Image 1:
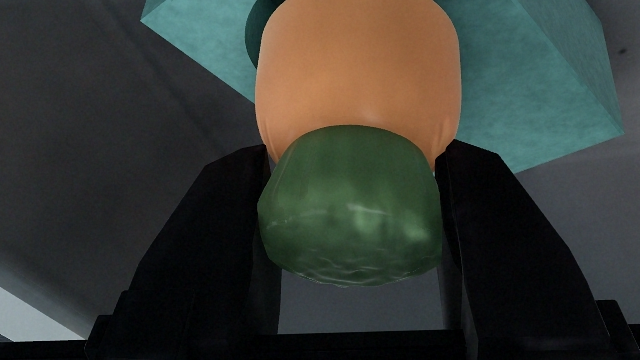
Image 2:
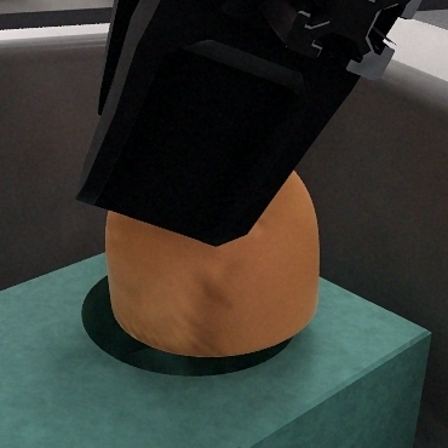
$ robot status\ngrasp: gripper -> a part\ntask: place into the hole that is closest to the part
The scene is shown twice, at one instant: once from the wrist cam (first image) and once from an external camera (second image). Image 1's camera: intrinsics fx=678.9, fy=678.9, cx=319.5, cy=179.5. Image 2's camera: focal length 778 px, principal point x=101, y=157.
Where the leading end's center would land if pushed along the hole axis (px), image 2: x=210, y=319
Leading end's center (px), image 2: x=211, y=297
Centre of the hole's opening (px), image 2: x=187, y=309
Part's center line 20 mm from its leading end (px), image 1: x=355, y=137
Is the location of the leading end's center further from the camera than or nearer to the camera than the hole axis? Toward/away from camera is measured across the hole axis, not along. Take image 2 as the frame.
Nearer
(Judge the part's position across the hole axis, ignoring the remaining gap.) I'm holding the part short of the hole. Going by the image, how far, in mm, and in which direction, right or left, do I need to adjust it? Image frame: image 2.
4 mm, left
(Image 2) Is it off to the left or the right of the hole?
right
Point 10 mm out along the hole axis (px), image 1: x=342, y=84
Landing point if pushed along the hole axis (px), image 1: x=361, y=32
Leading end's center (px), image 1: x=360, y=49
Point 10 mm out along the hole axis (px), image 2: x=188, y=263
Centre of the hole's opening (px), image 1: x=345, y=46
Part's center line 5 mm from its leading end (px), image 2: x=210, y=273
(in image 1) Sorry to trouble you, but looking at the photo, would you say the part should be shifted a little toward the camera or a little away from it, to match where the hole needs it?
away
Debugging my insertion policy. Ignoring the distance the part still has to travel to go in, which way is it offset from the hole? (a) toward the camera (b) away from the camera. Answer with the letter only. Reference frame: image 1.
a
